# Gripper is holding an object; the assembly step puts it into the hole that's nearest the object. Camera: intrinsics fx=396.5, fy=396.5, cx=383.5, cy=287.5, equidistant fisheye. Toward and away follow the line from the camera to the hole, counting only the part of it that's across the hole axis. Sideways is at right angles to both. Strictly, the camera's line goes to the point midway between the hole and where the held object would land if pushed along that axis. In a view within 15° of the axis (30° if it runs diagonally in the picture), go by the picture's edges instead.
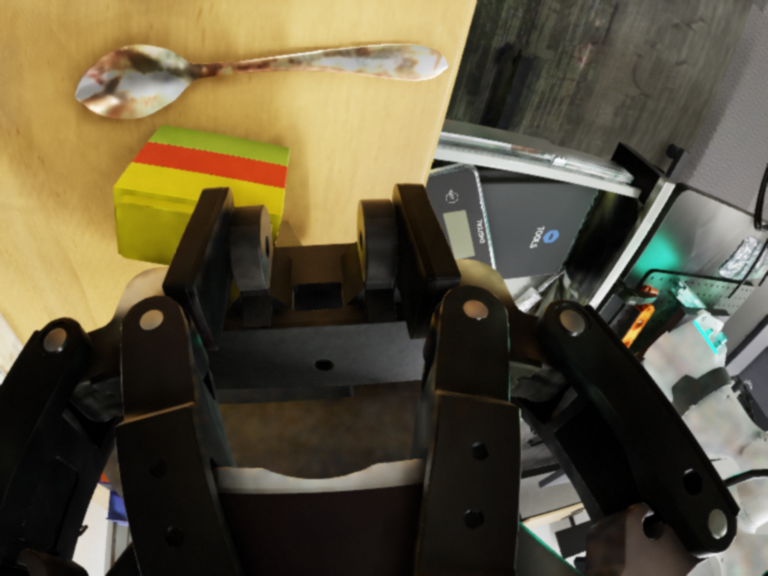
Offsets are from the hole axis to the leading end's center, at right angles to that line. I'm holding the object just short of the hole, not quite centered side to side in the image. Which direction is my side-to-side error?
Rightward.
